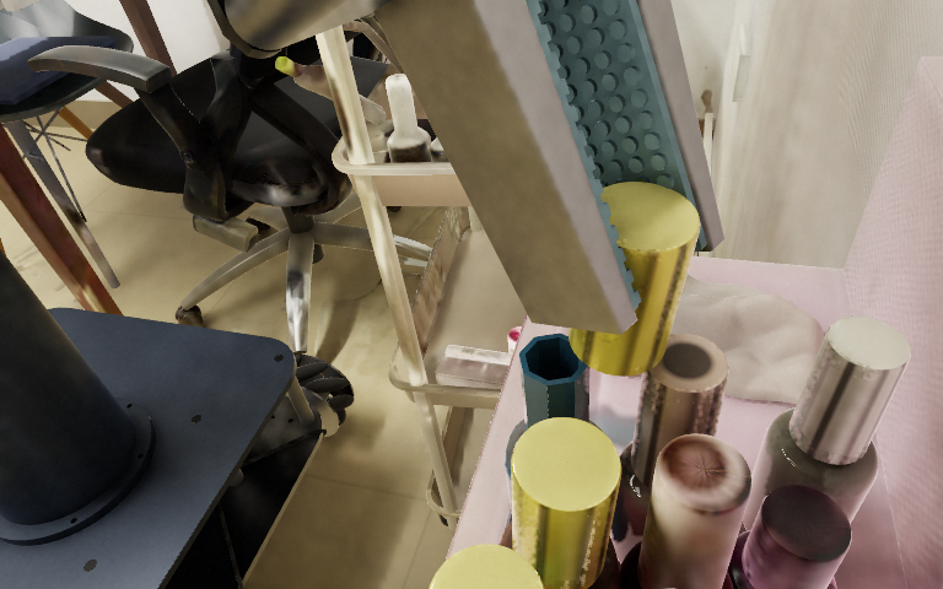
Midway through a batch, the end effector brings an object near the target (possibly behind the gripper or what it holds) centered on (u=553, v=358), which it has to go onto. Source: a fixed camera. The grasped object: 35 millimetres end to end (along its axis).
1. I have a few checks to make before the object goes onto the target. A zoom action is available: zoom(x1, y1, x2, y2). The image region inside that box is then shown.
zoom(470, 130, 790, 450)
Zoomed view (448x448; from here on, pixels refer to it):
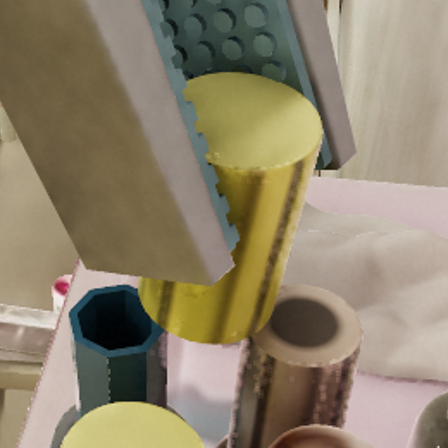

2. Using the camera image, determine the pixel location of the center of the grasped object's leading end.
(205, 292)

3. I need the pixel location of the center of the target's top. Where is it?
(117, 319)

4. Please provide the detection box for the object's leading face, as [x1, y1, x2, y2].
[137, 244, 273, 346]

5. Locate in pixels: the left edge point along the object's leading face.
(137, 287)

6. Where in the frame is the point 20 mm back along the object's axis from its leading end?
(223, 200)

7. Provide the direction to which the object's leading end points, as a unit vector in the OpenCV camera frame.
[0.03, 0.70, 0.71]

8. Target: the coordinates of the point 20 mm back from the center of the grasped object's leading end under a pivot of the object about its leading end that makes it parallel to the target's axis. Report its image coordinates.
(211, 195)

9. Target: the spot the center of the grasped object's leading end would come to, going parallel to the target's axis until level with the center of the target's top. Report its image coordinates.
(203, 317)

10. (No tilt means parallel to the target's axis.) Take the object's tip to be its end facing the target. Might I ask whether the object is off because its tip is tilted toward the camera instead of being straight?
No

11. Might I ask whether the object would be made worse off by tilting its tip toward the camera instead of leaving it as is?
No

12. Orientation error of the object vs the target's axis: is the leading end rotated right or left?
Left
